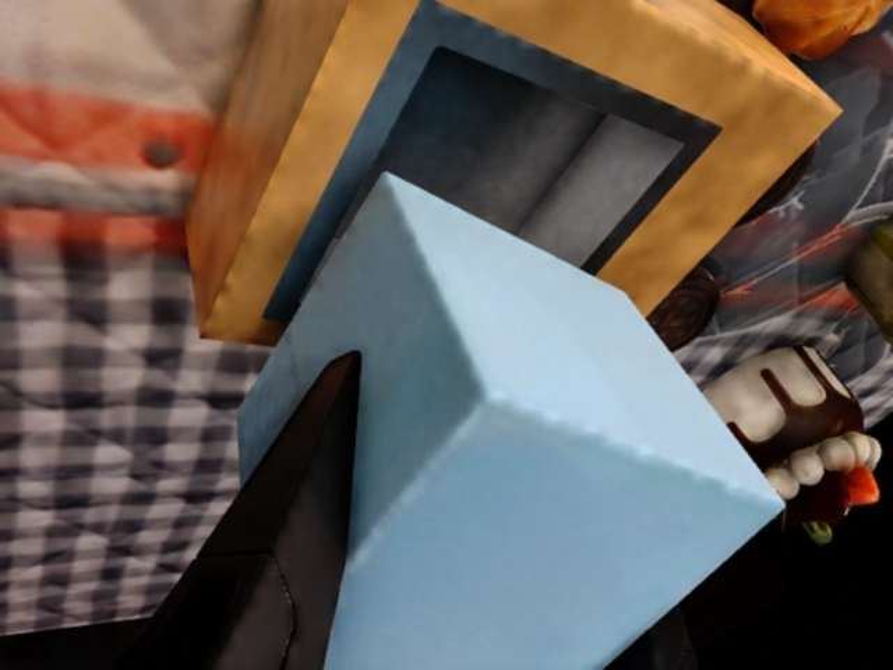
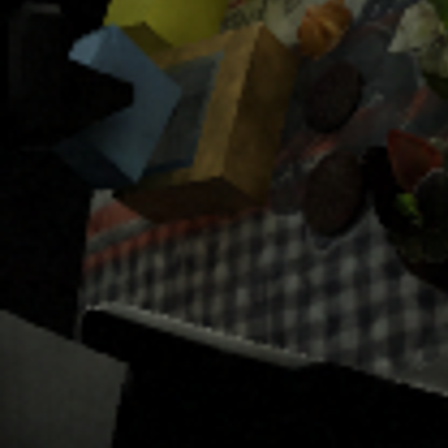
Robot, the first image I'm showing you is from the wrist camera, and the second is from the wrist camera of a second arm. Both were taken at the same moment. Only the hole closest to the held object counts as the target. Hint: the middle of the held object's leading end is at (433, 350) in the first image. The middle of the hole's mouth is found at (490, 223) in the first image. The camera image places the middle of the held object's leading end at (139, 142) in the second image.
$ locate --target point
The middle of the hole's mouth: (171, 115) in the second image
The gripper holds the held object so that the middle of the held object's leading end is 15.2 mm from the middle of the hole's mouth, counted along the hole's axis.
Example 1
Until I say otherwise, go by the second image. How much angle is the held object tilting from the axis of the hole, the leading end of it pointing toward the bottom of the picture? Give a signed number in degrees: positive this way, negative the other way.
5
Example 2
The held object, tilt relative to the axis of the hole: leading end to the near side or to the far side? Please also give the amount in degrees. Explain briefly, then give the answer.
If it were straight, the held object would be seen about 59° from end-on
It's seen about 72° from end-on
Its back end leans 72 - 59 = 13° to the far side, so its leading end points to the near side
Answer: 13° to the near side
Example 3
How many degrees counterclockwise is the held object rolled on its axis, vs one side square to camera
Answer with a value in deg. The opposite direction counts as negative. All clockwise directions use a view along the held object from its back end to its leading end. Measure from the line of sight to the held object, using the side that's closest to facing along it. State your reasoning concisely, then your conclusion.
Across its leading end, its midline runs from (117, 188) to (161, 98)
Square to the camera, that would run from (112, 186) to (167, 98)
So it's rolled about 21° counterclockwise
Answer: 21
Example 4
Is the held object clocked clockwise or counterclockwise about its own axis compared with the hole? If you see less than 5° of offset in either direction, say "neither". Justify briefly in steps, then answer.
Across its leading end, its midline runs from (117, 188) to (161, 98)
Matched to the hole, that would run from (120, 187) to (158, 99)
So it's rolled about 7° clockwise
Answer: Clockwise
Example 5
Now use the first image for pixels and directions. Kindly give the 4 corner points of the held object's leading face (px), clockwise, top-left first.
(384, 167), (624, 290), (467, 478), (233, 412)
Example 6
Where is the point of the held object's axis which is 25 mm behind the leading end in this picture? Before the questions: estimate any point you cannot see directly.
(464, 432)
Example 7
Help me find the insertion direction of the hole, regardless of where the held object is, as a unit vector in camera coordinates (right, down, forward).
[-0.29, -0.74, 0.60]
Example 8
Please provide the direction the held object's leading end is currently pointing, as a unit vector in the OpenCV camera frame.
[-0.25, -0.59, 0.77]
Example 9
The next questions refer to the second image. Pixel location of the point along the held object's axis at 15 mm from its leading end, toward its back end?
(121, 126)
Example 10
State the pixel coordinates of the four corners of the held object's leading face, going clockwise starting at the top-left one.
(140, 105), (183, 90), (138, 184), (98, 192)
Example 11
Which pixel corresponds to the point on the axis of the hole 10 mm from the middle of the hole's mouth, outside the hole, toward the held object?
(160, 107)
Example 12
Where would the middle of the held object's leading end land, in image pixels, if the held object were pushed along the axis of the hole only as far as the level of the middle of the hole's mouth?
(156, 154)
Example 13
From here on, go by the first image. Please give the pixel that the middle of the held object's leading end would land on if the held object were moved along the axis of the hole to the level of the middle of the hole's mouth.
(413, 298)
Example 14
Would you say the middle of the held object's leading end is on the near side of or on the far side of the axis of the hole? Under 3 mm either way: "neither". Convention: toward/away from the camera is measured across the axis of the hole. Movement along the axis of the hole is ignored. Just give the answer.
Far side
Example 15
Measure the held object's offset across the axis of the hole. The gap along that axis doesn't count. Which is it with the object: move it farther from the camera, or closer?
Move it closer to the camera, 12.1 mm.
